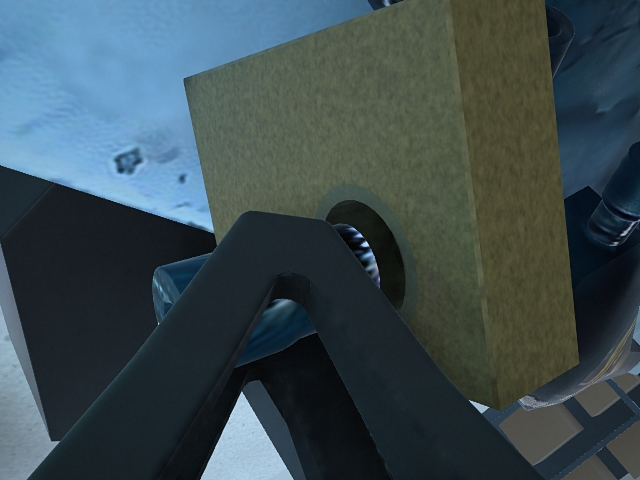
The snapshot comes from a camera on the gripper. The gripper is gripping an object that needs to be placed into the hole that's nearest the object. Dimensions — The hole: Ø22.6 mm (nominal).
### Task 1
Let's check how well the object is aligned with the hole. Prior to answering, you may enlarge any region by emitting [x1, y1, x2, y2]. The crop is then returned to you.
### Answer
[230, 140, 460, 370]
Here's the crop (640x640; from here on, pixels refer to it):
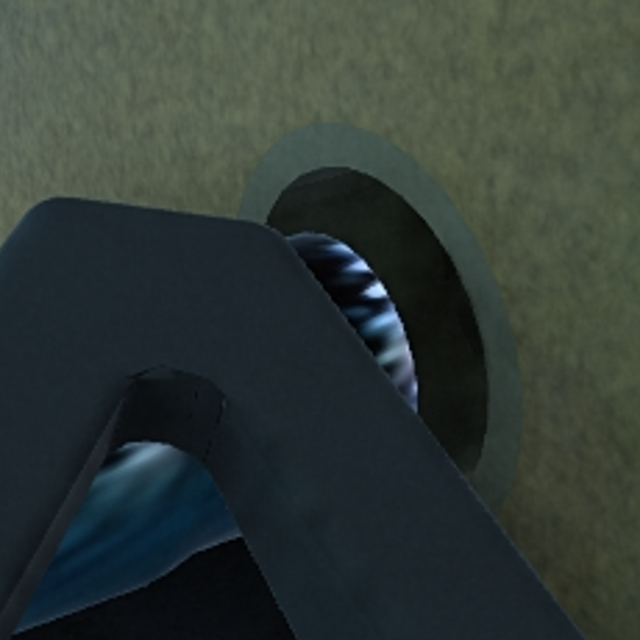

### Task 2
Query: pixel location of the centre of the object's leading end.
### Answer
(339, 358)

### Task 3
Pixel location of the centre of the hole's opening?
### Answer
(363, 342)

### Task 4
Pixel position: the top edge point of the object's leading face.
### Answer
(299, 233)

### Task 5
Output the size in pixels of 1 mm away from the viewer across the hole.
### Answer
9.3

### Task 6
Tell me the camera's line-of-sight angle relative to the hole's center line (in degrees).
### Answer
54°

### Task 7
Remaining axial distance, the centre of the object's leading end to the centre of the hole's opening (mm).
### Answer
2 mm

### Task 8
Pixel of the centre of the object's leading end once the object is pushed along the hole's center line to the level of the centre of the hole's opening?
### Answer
(364, 350)

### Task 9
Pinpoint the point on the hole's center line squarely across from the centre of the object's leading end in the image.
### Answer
(339, 351)

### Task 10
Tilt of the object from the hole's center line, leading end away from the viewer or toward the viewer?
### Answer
toward

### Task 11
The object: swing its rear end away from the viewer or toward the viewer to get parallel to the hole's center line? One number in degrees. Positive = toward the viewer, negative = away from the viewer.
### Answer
3
